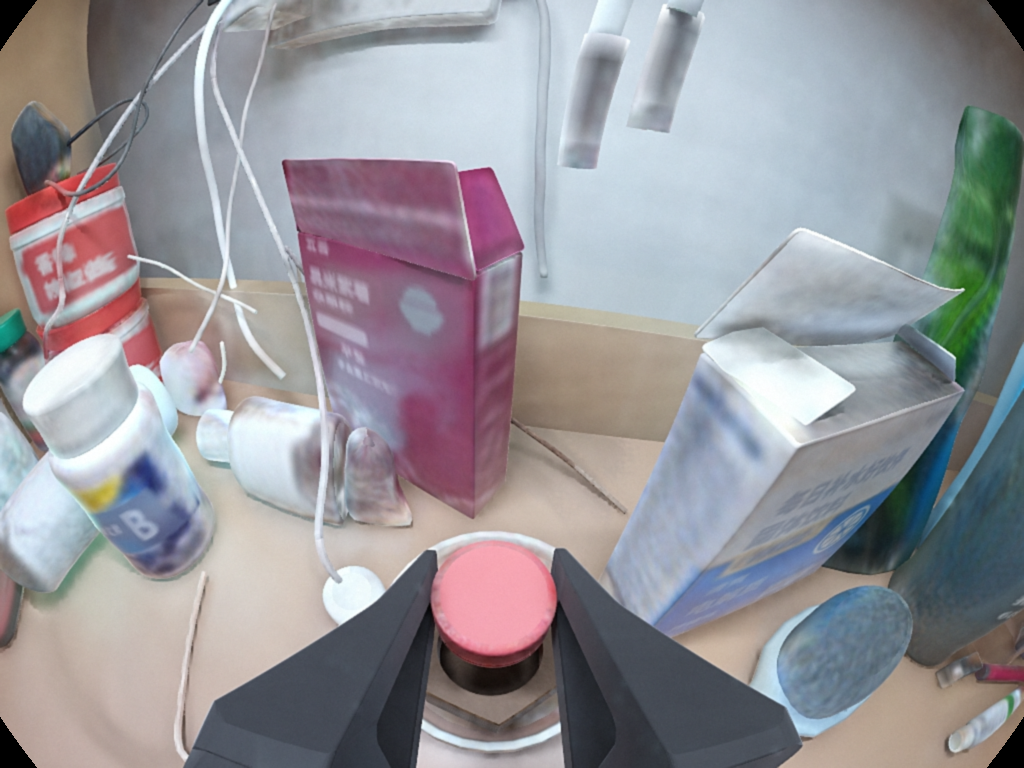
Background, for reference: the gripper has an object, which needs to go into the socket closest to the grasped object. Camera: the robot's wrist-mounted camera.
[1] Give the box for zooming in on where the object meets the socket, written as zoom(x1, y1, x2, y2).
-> zoom(380, 540, 590, 750)
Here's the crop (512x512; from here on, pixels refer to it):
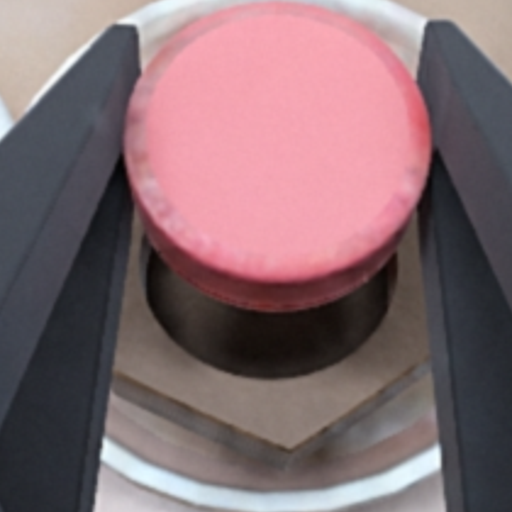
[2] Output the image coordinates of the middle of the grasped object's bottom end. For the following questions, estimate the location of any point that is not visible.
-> (274, 178)
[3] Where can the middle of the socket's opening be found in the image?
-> (268, 260)
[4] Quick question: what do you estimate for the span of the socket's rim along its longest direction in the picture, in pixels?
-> 259
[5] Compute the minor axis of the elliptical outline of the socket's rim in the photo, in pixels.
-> 230
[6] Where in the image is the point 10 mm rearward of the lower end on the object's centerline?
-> (276, 153)
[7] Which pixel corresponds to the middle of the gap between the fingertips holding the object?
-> (279, 65)
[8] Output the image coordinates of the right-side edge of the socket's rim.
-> (398, 266)
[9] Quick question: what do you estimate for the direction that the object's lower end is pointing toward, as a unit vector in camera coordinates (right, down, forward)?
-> [-0.06, 0.73, 0.68]
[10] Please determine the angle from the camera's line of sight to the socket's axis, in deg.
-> 17.3
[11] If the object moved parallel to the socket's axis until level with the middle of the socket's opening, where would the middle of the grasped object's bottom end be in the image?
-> (269, 249)
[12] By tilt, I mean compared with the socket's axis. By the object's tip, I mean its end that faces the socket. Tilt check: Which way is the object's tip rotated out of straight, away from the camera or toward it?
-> The tip is rotated 5.7° away from the camera.
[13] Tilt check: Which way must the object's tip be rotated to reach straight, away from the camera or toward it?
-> The tip must be rotated 5.7° toward the camera.
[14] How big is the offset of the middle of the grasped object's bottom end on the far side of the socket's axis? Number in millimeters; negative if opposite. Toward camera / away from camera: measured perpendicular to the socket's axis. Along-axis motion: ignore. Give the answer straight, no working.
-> 1.6
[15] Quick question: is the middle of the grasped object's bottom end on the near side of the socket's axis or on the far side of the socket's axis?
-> Far side
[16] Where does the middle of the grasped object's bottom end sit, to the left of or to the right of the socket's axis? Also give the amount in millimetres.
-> 0.0 mm
